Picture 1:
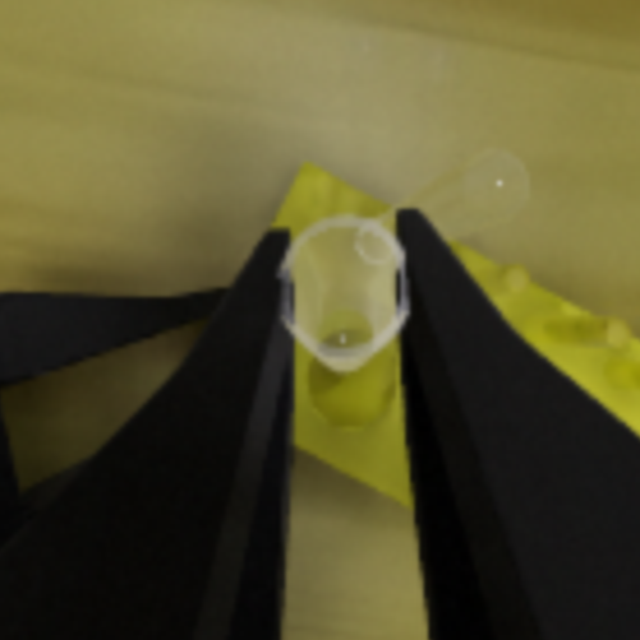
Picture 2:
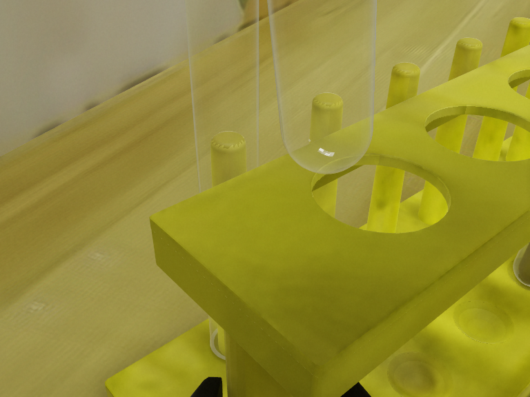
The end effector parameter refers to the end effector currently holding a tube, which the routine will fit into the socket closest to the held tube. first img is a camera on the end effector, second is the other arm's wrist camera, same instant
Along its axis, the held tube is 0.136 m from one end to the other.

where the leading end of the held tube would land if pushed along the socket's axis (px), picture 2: (326, 187)
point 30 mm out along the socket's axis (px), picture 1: (372, 384)
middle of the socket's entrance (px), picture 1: (352, 377)
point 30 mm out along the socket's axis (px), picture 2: (404, 10)
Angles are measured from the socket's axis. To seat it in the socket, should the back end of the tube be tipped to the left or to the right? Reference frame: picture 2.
right
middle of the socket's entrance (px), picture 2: (379, 190)
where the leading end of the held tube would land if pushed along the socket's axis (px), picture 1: (342, 340)
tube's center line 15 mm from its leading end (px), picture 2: (324, 84)
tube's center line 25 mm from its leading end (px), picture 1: (345, 335)
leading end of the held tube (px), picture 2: (327, 164)
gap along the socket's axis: 4.6 mm
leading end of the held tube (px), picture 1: (344, 340)
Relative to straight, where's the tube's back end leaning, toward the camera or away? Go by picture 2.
It's leaning toward the camera.
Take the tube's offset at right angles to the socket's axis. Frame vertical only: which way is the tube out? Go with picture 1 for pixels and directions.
Toward the top
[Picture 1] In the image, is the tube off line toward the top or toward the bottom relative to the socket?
Toward the top
